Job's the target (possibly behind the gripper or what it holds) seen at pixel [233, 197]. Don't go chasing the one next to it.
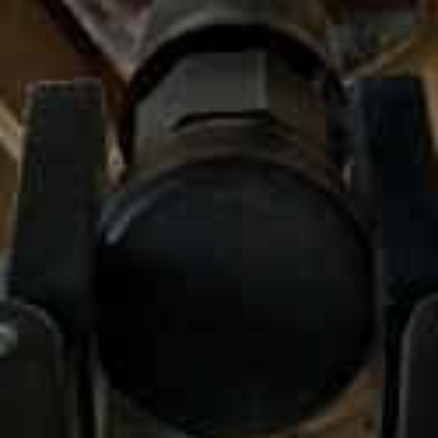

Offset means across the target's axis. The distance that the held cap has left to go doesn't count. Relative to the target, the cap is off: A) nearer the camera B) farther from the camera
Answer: A

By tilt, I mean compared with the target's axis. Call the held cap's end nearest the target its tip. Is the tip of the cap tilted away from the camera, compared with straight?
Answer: Yes

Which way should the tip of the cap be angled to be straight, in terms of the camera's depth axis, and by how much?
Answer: Toward the camera, 16°

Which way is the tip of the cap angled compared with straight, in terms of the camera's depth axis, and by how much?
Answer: Away from the camera, 16°
